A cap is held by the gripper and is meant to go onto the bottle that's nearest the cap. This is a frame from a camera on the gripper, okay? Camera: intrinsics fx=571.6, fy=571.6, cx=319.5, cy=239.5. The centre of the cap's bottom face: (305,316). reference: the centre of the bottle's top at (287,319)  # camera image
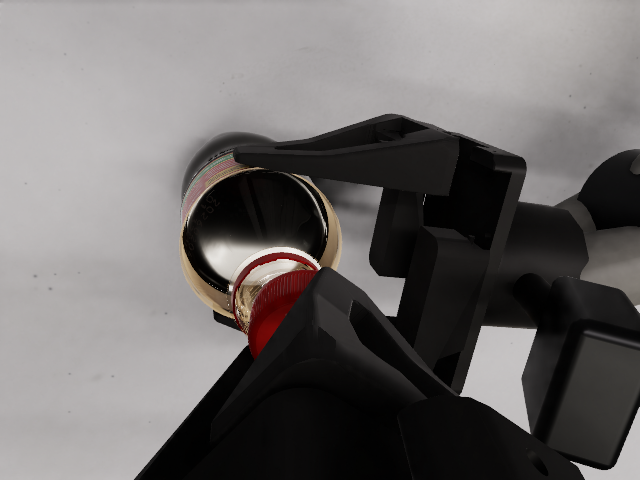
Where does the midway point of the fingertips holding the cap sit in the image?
(302,320)
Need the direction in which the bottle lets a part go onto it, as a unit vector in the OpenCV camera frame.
[-0.21, -0.35, 0.91]
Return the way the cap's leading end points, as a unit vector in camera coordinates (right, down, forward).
[-0.02, -0.44, 0.90]
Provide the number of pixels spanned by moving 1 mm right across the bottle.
3.5
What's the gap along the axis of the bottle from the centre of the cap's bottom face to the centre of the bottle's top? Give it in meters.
0.0097 m
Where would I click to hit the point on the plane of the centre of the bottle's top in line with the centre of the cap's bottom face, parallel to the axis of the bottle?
(299,300)
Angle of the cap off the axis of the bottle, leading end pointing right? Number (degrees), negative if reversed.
12
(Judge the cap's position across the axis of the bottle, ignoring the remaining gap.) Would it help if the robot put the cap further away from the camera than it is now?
Yes
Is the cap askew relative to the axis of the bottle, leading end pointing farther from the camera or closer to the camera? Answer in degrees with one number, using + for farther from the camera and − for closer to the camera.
-2
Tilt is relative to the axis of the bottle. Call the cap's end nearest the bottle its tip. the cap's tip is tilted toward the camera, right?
yes
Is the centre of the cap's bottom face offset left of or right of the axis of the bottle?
Right
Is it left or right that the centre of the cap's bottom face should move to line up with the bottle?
Left
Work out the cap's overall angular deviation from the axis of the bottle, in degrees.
12
